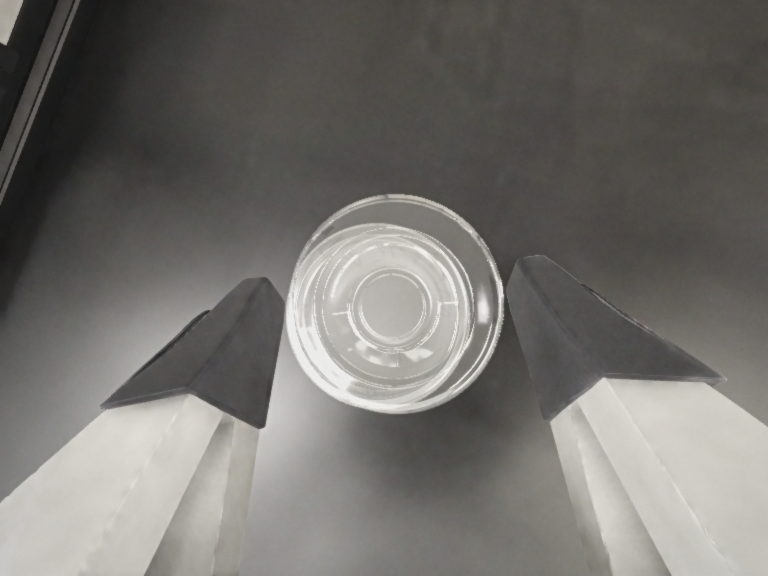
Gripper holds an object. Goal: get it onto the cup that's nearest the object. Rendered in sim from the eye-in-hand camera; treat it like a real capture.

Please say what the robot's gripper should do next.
Tilt the object's rear end 3° left, pivoting on its leading end. Move the object 5 mm left and 3 mm down in the image. Then push it straight on.
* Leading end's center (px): x=394, y=304
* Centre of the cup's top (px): x=374, y=317
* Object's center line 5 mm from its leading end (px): x=392, y=306
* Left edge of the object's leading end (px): x=287, y=304
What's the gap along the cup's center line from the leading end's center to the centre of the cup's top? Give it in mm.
Hard to tell when looking along the axis: probably 1 to 12 mm. A look from the side would settle it.
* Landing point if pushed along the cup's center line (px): x=395, y=303
